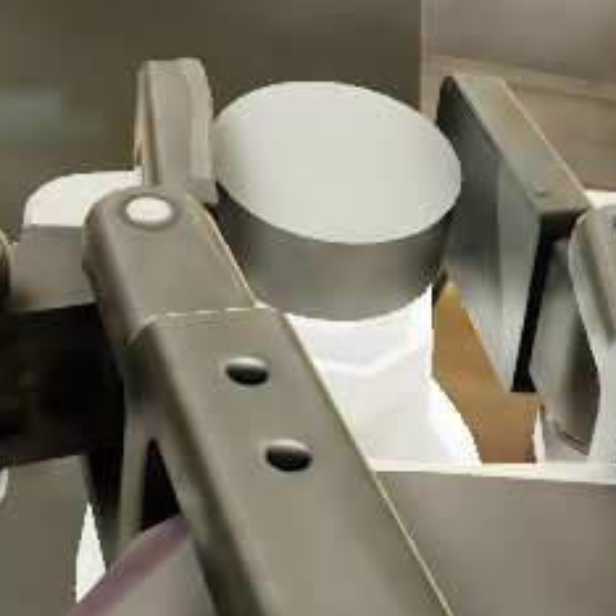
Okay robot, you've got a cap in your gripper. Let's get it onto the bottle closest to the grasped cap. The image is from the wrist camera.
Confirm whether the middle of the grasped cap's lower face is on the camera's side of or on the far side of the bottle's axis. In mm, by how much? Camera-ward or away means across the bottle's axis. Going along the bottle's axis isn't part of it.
Far side, 7.1 mm
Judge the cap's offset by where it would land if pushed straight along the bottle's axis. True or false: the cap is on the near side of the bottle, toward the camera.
False
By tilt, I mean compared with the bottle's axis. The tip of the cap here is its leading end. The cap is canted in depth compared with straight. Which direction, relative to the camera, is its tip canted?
Toward the camera
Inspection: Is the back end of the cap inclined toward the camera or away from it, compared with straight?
The back end is inclined 4° away from the camera.
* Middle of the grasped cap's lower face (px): (320, 232)
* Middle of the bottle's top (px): (333, 293)
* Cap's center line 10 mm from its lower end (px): (331, 169)
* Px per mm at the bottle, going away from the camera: 6.4
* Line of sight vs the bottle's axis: 42°
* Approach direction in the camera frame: [-0.03, 0.78, 0.62]
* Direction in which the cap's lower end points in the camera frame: [-0.06, 0.83, 0.56]
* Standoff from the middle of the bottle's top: 2.4 mm
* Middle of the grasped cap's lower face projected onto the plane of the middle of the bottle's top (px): (317, 246)
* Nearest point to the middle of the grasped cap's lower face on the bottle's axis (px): (336, 279)
